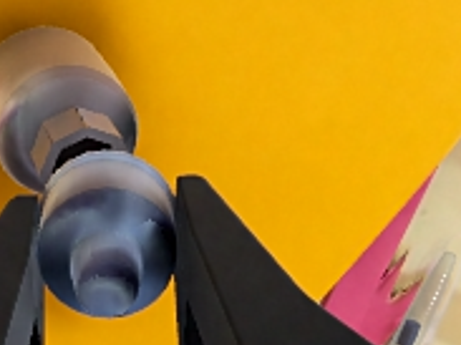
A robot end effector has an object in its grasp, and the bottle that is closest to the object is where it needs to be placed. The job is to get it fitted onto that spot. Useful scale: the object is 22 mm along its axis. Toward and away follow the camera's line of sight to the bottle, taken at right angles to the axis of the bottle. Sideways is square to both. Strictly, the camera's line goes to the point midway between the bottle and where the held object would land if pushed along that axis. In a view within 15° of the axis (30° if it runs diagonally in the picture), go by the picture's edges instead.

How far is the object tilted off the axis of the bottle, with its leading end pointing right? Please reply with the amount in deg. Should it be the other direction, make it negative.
9
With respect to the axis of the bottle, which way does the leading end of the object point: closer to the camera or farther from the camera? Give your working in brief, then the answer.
Leading end at (109, 215)
20 mm back along its center line: (108, 286)
If it were straight, that would be at (149, 297)
The difference has a component of 25.2 px closer to the camera
At about 8.22 px/mm, that's 25.2 / 8.22 = 3.1 mm
Its back end leans asin(3.1 / 20) = 9° that way, so its leading end points farther from the camera
So: Farther
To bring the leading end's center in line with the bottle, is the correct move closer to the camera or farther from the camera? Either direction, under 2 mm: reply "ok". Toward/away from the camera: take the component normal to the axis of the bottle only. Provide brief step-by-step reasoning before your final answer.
Leading end at (109, 215), bottle at (87, 171)
Gap along the axis ≈ 12.6 mm
Pushed straight on, it lands at (89, 175)
Its miss has a component of 4.5 px farther from the camera
Scale that way ≈ 6.82 px/mm
Offset = 4.5 / 6.82 = 0.7 mm
So: ok
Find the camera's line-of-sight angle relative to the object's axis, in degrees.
21
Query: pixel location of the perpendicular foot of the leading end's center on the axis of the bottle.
(107, 211)
